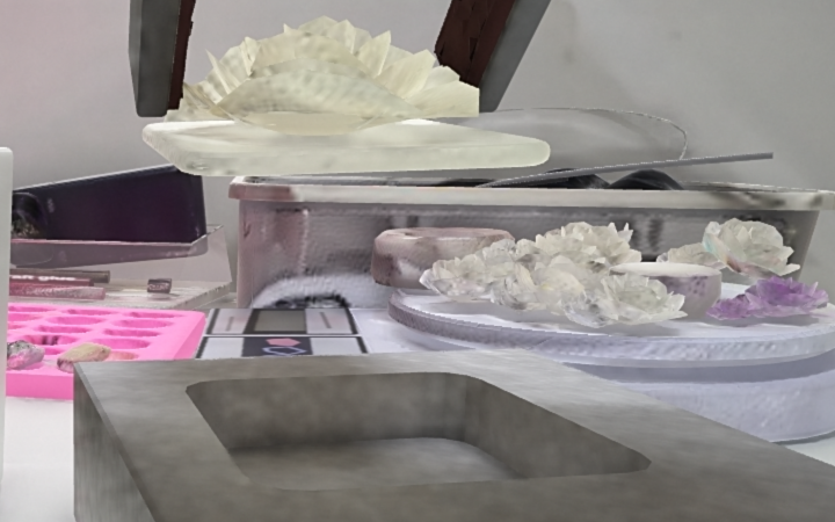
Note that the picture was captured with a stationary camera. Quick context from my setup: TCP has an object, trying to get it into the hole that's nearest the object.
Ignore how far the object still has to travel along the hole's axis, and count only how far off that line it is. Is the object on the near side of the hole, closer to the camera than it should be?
No
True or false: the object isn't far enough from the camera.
False
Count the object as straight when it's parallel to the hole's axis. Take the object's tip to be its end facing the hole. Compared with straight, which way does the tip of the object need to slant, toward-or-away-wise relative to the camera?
Toward the camera
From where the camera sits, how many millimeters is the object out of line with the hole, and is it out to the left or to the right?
13.8 mm, to the left
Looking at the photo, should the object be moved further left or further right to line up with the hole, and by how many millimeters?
Further right, 13.8 mm
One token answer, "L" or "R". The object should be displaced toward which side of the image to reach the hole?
R
